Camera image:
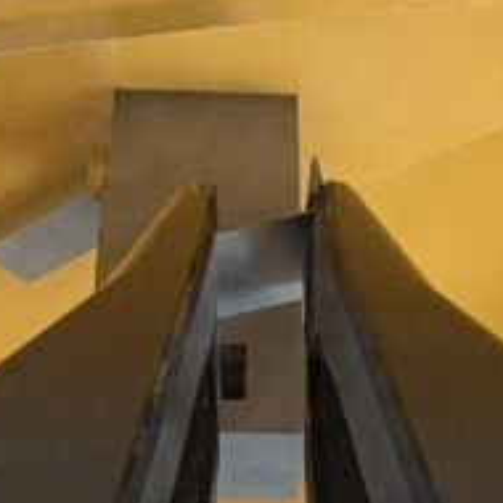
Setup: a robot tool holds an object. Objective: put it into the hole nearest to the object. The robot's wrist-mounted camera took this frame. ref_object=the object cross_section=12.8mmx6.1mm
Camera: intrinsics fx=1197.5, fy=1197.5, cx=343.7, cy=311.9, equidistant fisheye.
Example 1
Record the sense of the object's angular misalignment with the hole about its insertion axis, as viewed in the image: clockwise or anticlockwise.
anticlockwise

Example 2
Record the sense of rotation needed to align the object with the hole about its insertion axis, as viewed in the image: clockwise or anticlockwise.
clockwise

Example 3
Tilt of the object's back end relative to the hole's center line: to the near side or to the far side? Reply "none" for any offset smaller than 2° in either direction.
near side

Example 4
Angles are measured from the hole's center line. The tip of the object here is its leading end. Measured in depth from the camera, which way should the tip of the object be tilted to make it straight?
Toward the camera

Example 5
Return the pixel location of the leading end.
(257, 284)

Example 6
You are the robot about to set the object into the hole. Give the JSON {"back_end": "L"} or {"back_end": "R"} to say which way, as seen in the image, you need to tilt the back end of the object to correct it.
{"back_end": "R"}

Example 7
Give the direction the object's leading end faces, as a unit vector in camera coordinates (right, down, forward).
[-0.09, 0.32, 0.94]

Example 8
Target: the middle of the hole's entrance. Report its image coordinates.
(188, 370)

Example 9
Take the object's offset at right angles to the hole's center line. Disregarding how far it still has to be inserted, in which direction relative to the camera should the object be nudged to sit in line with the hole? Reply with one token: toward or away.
toward

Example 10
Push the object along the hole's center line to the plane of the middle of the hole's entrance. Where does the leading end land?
(251, 345)

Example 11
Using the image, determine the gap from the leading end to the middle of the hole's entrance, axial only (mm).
14 mm

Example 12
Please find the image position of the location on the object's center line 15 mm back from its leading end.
(260, 237)
